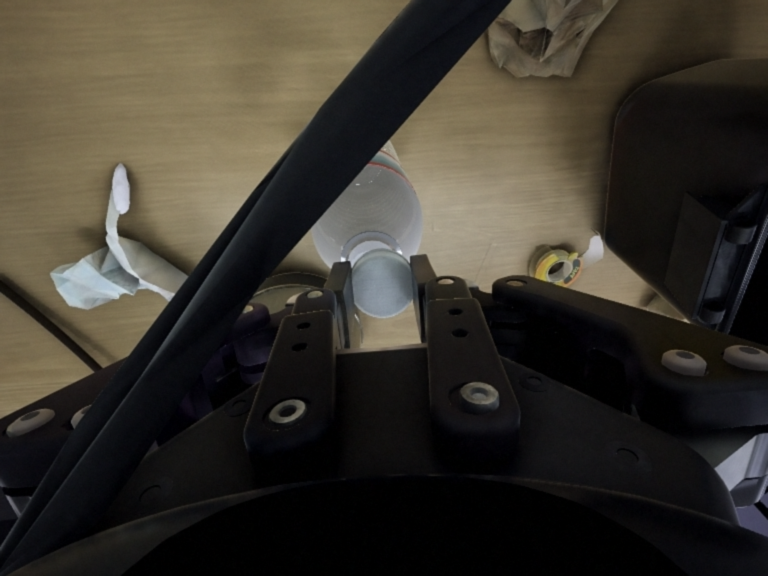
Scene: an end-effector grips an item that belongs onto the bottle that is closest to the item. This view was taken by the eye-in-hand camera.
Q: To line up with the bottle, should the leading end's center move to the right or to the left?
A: left
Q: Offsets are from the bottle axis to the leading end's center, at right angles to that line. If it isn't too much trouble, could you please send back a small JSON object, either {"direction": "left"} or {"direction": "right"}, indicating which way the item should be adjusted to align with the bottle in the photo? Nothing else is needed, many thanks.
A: {"direction": "left"}
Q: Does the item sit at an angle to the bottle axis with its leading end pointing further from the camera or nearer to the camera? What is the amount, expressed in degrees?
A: 15 degrees further
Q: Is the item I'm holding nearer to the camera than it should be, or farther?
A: It's farther than it should be.
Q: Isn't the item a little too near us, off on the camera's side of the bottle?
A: No
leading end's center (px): (382, 279)
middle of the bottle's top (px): (373, 272)
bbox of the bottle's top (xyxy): [348, 250, 397, 292]
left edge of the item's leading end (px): (350, 283)
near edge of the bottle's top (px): (370, 250)
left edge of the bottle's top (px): (348, 275)
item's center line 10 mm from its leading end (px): (382, 287)
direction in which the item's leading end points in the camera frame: [-0.02, -0.34, 0.94]
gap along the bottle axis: 5.3 mm
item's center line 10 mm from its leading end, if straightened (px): (384, 292)
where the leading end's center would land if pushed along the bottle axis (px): (381, 273)
